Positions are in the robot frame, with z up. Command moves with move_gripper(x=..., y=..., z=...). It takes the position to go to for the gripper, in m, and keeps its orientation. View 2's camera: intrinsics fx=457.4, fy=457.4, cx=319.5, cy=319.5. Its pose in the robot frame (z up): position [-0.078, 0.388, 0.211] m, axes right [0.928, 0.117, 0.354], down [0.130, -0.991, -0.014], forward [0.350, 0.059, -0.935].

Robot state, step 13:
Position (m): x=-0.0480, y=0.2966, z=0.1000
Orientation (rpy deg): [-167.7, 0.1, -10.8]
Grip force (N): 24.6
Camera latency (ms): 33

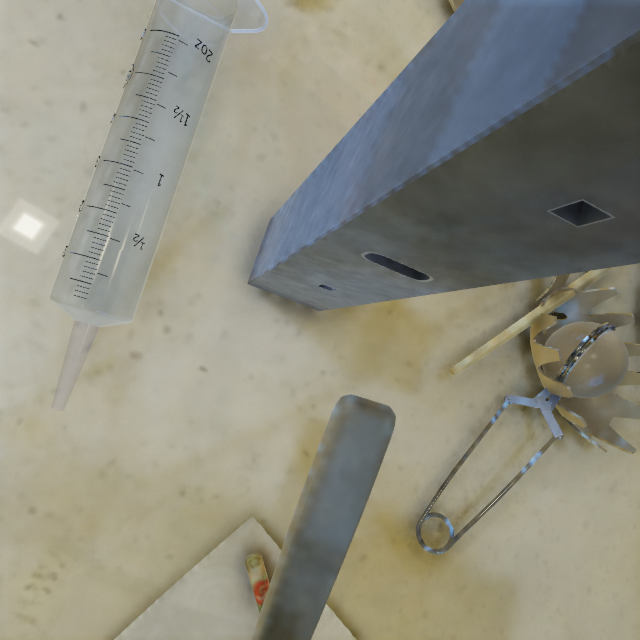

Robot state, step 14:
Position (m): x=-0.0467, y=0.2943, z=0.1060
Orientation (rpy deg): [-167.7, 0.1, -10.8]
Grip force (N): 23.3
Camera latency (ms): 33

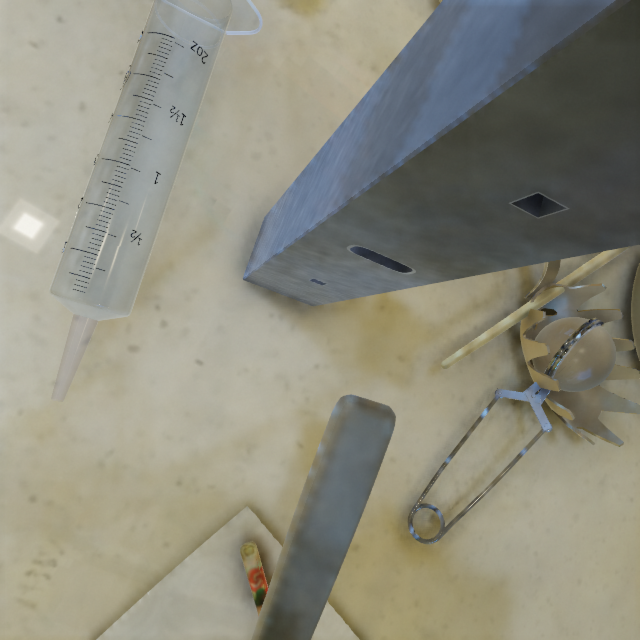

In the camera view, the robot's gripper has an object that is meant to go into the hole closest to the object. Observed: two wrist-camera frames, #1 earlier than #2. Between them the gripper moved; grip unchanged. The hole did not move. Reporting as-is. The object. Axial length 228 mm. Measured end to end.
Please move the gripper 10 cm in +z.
move_gripper(x=-0.0467, y=0.2943, z=0.2060)
